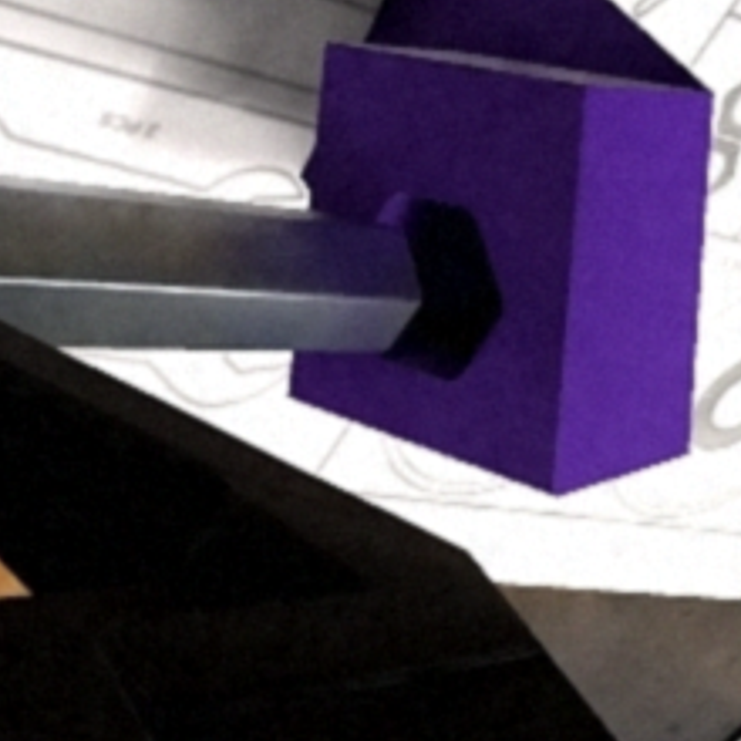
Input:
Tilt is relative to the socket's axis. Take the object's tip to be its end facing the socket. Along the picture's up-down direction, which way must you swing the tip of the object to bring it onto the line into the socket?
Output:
Upward

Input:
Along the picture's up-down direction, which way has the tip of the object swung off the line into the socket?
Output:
Downward

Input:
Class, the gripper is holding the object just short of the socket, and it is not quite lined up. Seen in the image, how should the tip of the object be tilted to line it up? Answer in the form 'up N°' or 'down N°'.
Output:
up 5°

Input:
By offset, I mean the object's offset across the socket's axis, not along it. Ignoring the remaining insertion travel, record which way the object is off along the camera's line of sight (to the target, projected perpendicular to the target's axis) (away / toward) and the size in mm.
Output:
Away, 6.7 mm

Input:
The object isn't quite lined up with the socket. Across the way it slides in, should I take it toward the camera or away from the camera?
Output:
toward

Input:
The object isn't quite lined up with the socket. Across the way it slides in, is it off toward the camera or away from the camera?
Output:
away

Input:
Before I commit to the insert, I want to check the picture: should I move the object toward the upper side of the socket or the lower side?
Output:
Move it toward the lower side in the picture.
